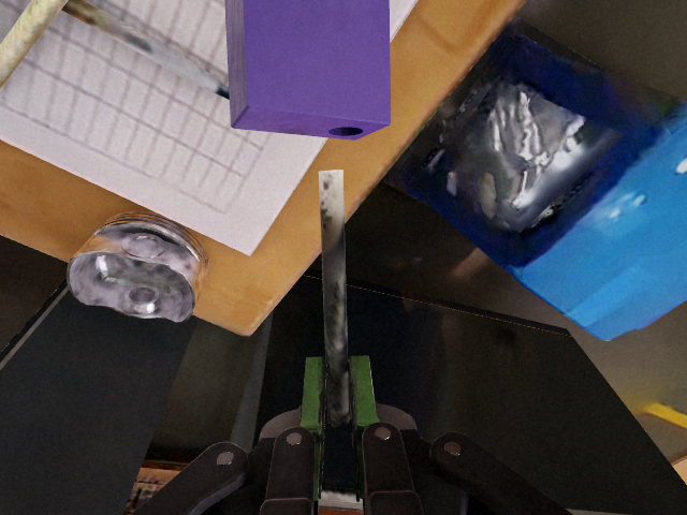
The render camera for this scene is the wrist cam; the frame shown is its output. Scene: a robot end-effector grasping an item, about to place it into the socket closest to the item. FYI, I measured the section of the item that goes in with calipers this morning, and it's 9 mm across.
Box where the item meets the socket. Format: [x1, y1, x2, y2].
[250, 90, 420, 260]
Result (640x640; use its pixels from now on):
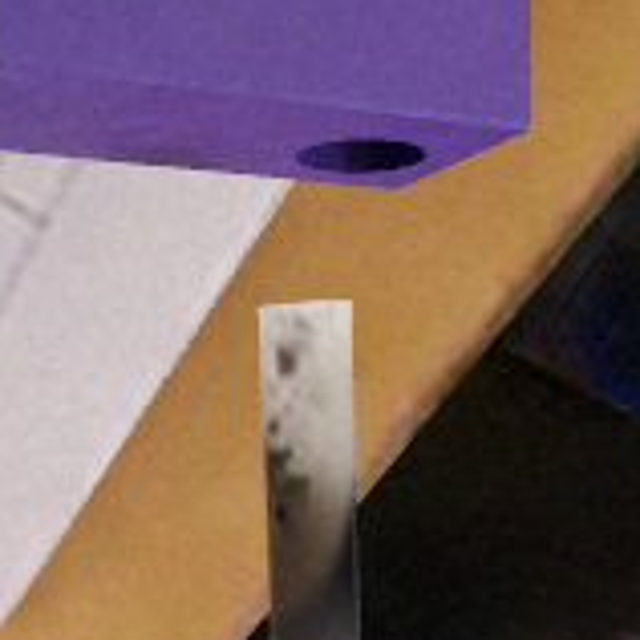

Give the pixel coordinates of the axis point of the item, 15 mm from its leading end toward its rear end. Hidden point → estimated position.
(309,459)

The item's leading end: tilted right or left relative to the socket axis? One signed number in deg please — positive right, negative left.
0

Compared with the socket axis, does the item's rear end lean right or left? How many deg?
0°

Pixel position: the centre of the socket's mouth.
(361,156)

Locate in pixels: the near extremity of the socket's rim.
(362,138)

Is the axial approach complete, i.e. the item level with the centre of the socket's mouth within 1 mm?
no

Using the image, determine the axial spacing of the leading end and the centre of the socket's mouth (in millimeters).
14.1

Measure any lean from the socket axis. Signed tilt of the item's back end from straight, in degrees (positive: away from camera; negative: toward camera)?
+5°

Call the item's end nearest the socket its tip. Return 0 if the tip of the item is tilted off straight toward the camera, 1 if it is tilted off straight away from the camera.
0

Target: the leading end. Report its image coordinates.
(304,302)

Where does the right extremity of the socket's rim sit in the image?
(427,155)

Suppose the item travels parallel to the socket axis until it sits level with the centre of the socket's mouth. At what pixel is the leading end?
(300,152)

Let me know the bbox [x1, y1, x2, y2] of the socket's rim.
[295, 139, 426, 172]
